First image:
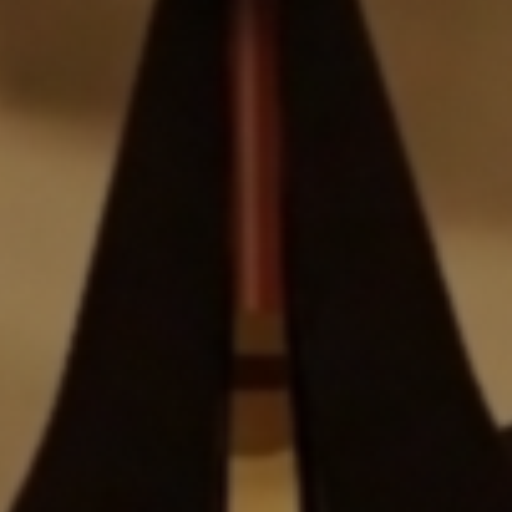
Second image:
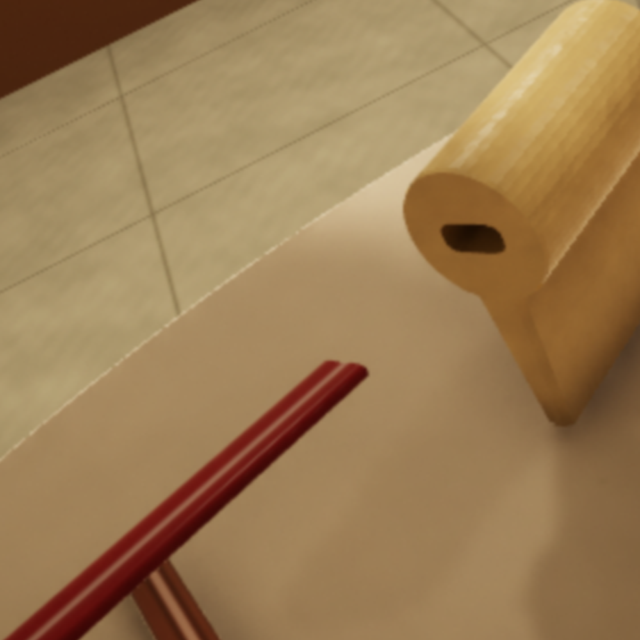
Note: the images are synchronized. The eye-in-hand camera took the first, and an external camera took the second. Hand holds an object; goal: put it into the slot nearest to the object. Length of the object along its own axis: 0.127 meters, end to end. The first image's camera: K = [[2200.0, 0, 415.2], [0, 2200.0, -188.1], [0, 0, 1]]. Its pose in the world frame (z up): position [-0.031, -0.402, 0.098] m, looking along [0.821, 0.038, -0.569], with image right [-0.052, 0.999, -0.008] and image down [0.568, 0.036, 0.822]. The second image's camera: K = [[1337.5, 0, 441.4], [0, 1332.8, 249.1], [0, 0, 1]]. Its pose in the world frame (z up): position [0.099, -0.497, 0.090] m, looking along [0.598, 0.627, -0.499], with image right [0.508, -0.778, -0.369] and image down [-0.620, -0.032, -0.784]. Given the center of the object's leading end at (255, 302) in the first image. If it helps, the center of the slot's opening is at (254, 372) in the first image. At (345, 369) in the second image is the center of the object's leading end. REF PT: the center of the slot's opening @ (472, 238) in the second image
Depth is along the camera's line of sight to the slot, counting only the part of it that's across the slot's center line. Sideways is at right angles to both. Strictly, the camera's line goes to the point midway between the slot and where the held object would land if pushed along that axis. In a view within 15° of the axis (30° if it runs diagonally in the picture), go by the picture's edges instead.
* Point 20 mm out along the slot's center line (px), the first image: (252, 297)
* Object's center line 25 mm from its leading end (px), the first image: (254, 233)
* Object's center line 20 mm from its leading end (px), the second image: (207, 492)
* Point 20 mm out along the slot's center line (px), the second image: (374, 360)
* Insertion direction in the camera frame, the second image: [0.51, -0.62, 0.60]
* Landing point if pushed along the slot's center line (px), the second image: (463, 224)
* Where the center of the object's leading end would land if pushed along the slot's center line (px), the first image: (256, 390)
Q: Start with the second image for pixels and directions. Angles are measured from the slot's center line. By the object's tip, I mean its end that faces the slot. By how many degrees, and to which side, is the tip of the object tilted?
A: 7° to the right
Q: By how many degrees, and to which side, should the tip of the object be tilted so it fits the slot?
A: 7° to the left
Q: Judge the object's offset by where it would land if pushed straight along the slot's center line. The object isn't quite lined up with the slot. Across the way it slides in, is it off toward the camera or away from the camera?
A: toward
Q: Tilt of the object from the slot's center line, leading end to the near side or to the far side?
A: Far side
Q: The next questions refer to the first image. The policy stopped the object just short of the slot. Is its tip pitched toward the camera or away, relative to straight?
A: Its tip is pitched away from the camera.
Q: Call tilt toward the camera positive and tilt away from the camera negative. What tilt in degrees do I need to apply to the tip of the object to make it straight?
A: +9°
